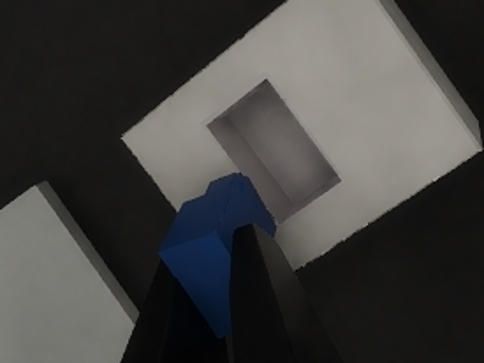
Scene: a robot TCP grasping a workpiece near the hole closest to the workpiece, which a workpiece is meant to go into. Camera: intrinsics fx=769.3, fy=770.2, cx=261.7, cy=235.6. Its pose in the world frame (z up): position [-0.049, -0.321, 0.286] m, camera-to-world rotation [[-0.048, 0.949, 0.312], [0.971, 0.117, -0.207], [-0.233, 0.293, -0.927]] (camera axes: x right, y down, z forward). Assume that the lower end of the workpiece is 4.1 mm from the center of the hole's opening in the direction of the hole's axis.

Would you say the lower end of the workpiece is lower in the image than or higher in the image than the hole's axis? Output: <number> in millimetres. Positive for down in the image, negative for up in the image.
10.9

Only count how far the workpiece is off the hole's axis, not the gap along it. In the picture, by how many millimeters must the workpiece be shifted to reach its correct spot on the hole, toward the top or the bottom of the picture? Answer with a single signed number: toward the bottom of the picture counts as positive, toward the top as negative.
-10.9 mm

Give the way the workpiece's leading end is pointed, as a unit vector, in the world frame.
[-0.29, -0.05, -0.95]

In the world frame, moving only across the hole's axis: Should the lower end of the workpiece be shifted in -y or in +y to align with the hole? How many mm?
+y, 4.1 mm

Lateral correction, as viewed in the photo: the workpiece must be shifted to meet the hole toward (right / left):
Right

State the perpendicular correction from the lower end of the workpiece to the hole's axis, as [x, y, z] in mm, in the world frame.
[-11.1, 4.1, 0.0]

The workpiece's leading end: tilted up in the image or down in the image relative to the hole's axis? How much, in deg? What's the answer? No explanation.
up, 17°

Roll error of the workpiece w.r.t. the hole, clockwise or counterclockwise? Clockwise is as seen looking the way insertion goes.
clockwise

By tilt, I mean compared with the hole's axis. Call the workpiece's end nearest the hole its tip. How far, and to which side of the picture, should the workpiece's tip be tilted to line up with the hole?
2° to the right

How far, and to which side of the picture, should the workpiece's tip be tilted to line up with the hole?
2° to the right

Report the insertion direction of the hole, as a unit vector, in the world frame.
[0.00, 0.00, -1.00]

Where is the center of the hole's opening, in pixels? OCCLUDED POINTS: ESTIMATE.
(273, 153)

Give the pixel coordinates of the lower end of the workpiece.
(246, 208)

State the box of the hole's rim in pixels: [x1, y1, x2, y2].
[205, 77, 342, 224]

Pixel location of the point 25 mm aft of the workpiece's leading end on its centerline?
(218, 282)

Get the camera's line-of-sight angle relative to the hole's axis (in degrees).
17°

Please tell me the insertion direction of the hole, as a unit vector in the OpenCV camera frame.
[0.23, -0.29, 0.93]

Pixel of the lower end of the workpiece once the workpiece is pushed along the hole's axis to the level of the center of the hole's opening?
(251, 203)
